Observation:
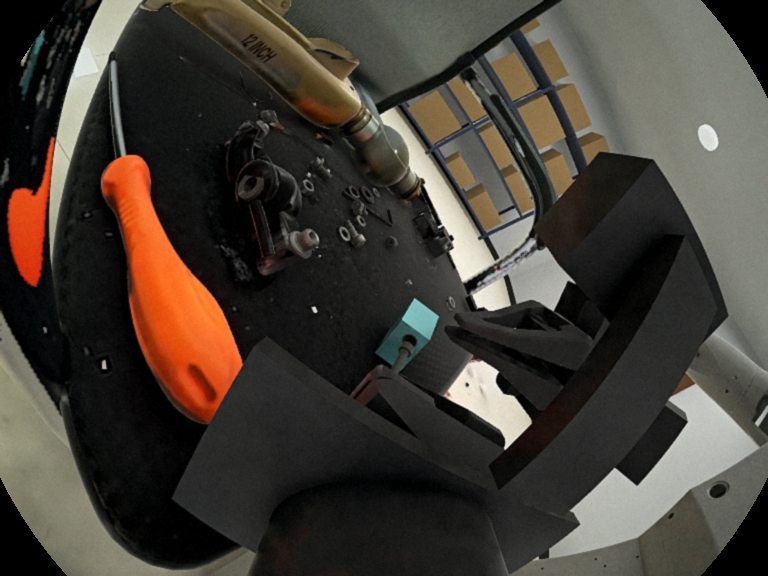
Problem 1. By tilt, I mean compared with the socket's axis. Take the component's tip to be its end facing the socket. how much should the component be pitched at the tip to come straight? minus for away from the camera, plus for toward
-12°
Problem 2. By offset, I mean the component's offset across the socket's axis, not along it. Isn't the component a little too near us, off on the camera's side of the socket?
Yes
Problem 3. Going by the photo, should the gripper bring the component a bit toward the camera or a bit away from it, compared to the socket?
A bit away from the camera, 2.0 mm.
